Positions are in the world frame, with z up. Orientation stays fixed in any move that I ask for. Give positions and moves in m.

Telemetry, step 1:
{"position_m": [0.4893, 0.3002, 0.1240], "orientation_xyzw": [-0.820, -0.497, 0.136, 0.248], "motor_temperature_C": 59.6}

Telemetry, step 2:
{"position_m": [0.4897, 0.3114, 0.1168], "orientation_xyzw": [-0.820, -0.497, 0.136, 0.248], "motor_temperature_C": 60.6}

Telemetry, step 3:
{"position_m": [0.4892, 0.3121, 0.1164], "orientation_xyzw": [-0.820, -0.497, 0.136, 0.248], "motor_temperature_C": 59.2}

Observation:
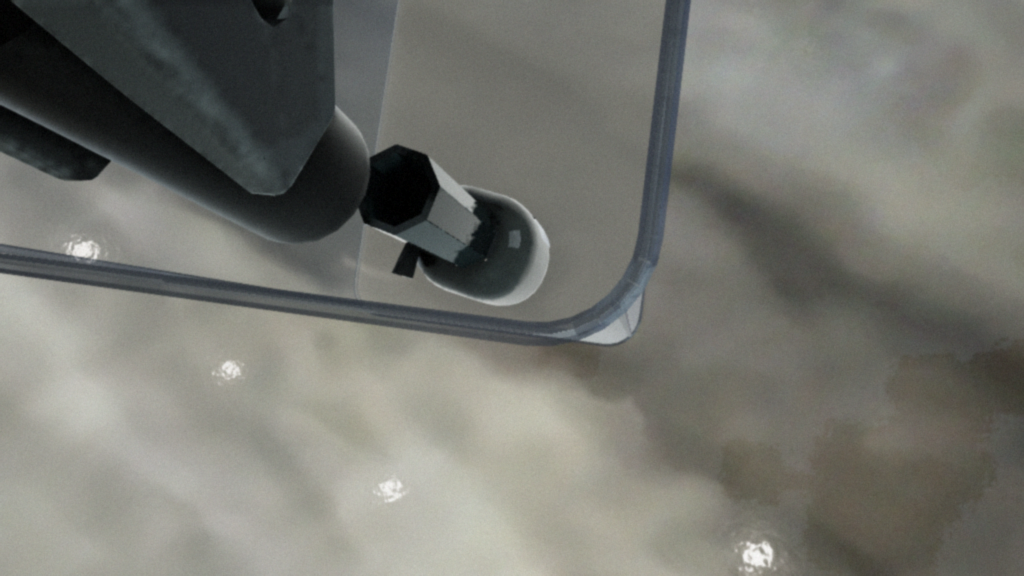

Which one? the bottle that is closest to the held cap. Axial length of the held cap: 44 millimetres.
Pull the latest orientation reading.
[-0.820, -0.497, 0.136, 0.248]

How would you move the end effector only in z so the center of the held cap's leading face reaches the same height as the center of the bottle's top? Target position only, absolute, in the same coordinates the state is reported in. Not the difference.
[0.4892, 0.3121, 0.0972]
